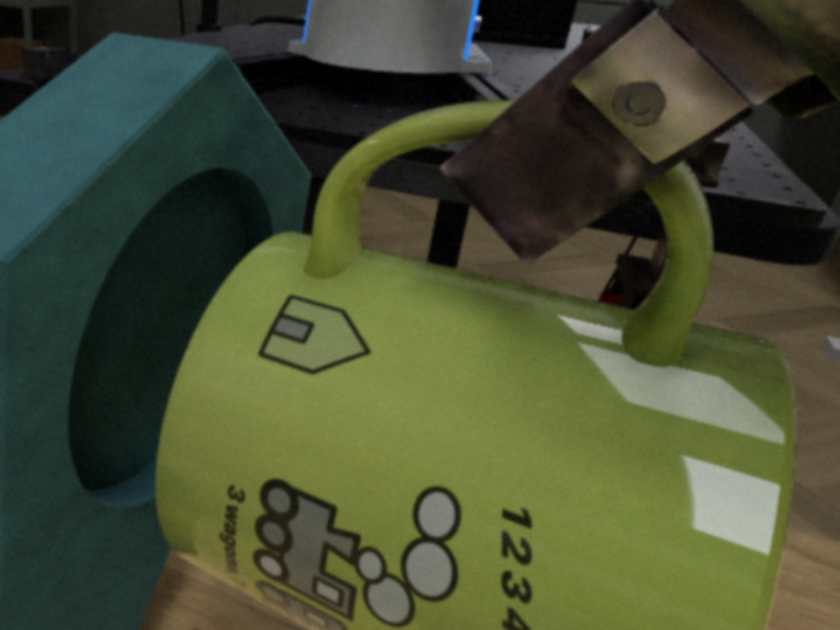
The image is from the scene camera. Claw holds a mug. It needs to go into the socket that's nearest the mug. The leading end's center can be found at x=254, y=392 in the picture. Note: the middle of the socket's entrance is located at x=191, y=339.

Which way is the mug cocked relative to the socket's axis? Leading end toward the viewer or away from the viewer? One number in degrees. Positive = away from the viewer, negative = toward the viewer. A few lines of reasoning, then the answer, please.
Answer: If it were straight, the mug would be seen about 69° from end-on
It's seen about 67° from end-on
Its rear end leans 69 - 67 = 2° toward the viewer, so its leading end points away from the viewer
=> 2

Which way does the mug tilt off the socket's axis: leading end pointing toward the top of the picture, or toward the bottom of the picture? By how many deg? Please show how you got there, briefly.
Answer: Leading end at x=254, y=392
50 mm back along its center line: x=453, y=469
If it were straight, that would be at x=452, y=475
The difference has a component of 5.9 px toward the top of the picture
At about 4.65 px/mm, that's 5.9 / 4.65 = 1.3 mm
Its rear end leans asin(1.3 / 50) = 1° that way, so its leading end points toward the bottom of the picture
=> Down, 1°

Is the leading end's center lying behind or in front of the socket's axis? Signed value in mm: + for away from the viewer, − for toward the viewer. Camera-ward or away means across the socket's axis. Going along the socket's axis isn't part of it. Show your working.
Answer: Leading end at x=254, y=392, socket at x=191, y=339
Gap along the axis ≈ 17.8 mm
Pushed straight in, it lands at x=196, y=368
Its miss has a component of 15.3 px away from the viewer
Scale that way ≈ 1.73 px/mm
Offset = 15.3 / 1.73 = 8.8 mm
=> 8.8

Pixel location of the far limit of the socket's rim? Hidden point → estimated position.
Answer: x=251, y=366

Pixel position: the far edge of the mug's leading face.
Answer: x=304, y=410

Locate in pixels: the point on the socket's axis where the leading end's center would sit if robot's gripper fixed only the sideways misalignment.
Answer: x=251, y=363
